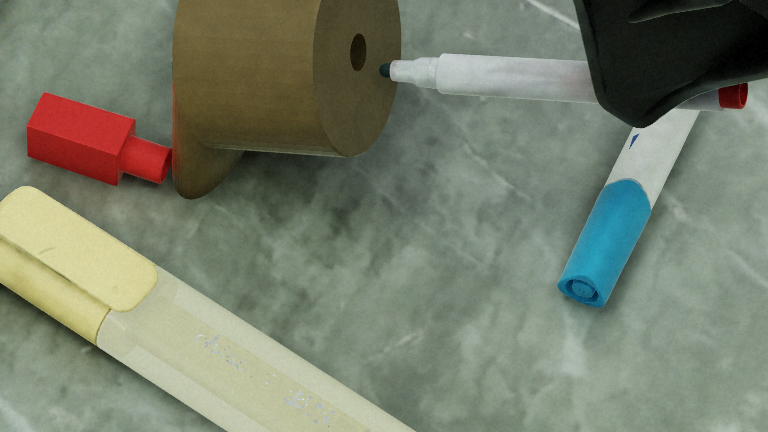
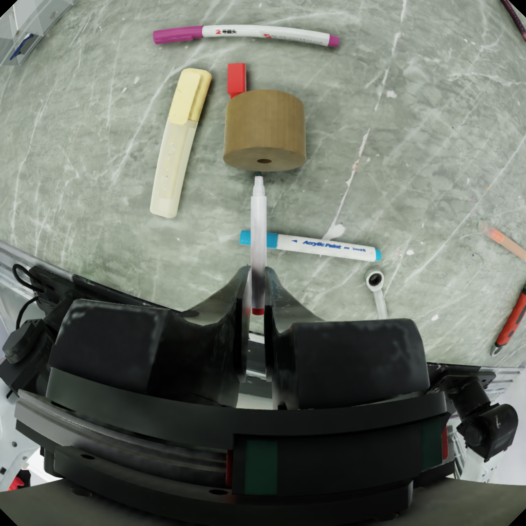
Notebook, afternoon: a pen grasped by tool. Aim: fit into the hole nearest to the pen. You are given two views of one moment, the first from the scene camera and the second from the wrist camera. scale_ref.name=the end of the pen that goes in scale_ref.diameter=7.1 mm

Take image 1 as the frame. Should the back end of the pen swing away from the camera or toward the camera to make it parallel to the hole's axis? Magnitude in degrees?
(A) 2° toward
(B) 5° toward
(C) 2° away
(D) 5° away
A

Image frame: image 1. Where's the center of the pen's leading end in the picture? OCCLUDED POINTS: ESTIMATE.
(379, 69)

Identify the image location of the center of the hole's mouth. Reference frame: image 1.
(358, 52)

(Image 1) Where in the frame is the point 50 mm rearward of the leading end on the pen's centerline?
(584, 82)

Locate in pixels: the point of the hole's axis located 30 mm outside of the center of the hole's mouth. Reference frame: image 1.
(477, 59)

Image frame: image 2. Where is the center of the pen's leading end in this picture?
(258, 171)

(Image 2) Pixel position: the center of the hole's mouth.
(264, 161)

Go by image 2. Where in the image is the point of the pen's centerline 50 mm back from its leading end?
(258, 254)

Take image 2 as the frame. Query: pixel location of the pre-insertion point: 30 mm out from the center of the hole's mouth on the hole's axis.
(263, 210)

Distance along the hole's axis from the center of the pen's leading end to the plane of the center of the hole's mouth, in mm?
5.9 mm

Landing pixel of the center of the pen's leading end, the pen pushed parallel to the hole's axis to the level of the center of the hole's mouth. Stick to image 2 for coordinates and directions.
(259, 162)

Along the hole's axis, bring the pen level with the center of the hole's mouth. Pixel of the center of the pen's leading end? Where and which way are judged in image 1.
(356, 68)

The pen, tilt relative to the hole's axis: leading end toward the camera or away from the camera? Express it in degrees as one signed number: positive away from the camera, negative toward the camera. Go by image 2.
-1

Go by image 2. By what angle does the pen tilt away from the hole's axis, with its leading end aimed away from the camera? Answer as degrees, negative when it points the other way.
-1
